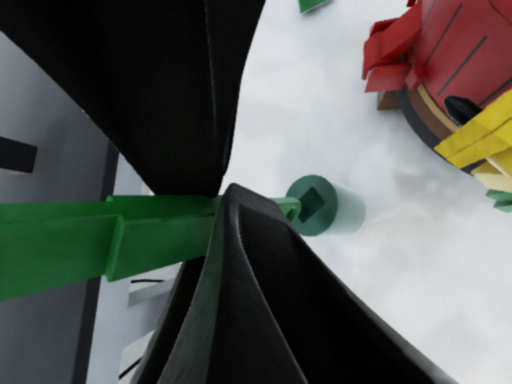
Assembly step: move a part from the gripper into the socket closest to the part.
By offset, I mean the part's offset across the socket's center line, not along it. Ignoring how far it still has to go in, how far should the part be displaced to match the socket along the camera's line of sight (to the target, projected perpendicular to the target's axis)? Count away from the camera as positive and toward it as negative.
+1 mm
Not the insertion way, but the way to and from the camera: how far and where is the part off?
1 mm too close to the camera
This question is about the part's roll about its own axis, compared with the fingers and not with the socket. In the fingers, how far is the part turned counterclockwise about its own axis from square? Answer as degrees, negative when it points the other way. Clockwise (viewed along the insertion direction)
14.7
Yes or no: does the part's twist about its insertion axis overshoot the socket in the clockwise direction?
No
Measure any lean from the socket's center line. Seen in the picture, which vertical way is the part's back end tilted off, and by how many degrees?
Down, 7.5°
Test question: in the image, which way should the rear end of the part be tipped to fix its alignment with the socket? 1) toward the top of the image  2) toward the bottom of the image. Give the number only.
1
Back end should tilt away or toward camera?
away
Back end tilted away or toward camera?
toward
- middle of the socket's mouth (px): [307, 204]
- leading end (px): [294, 212]
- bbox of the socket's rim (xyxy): [291, 185, 326, 224]
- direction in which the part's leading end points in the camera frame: [0.63, 0.01, 0.78]
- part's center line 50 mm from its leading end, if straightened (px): [226, 202]
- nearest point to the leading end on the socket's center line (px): [294, 202]
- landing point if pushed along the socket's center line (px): [307, 214]
